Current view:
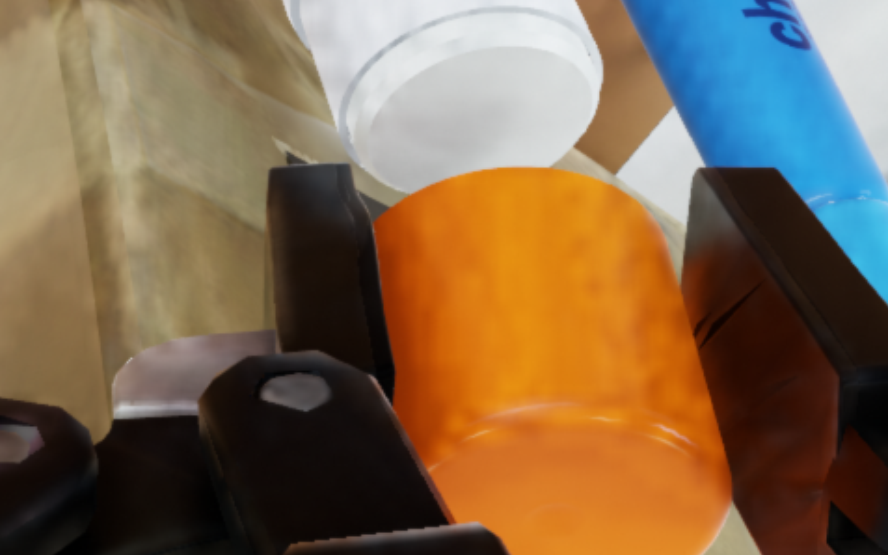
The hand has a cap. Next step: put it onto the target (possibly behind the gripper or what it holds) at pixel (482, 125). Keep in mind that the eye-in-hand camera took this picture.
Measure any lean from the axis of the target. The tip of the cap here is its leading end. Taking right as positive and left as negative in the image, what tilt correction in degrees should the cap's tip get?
-8.1°

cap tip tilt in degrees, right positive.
8.1

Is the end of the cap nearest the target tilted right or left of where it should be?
right

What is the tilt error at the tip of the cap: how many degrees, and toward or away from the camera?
7.9° away from the camera

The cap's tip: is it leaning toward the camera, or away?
away

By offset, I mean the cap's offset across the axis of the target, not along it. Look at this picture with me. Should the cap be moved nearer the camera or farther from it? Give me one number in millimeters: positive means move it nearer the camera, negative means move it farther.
+1.5 mm

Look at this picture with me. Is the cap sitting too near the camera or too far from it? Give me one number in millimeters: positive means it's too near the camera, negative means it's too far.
-1.5 mm

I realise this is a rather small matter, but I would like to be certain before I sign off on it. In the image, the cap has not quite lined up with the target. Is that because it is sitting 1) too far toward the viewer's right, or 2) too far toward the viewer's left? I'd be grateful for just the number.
2

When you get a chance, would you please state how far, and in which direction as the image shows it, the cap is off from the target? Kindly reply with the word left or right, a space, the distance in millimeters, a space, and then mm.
left 2.6 mm

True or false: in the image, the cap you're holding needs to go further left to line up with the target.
False
